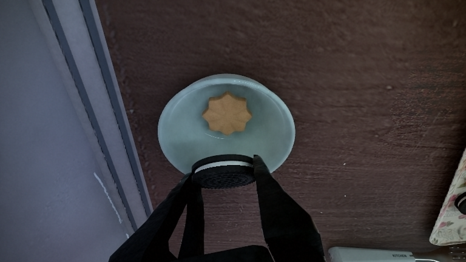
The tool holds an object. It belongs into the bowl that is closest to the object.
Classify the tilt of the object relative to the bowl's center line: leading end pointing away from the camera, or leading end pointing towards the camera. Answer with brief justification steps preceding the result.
Leading end at [224, 165]
10 mm back along its center line: [225, 179]
If it were straight, that would be at [224, 176]
The difference has a component of 4.3 px away from the camera
At about 1.0 px/mm, that's 4.3 / 1.0 = 4.3 mm
Its back end leans asin(4.3 / 10) = 25° that way, so its leading end points towards the camera
=> Towards
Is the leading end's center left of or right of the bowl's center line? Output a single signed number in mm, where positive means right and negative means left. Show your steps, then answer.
Leading end at [224, 165], bowl at [226, 142]
Gap along the axis ≈ 25.0 mm
Pushed straight in, it lands at [225, 142]
Its miss has a component of 1.4 px left
Scale that way ≈ 1.29 px/mm
Offset = 1.4 / 1.29 = 1.1 mm
=> -1.1
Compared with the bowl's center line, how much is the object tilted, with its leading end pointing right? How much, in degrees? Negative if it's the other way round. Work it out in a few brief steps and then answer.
Leading end at [224, 165]
10 mm back along its center line: [225, 179]
If it were straight, that would be at [224, 176]
The difference has a component of 1.5 px right
At about 1.5 px/mm, that's 1.5 / 1.5 = 1.0 mm
Its back end leans asin(1.0 / 10) = 6° that way, so its leading end points left
=> -6
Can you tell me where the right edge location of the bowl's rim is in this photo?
[290, 143]
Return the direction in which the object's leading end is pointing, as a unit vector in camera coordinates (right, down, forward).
[-0.09, -0.89, 0.44]
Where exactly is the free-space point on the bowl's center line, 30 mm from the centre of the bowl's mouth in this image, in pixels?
[226, 170]
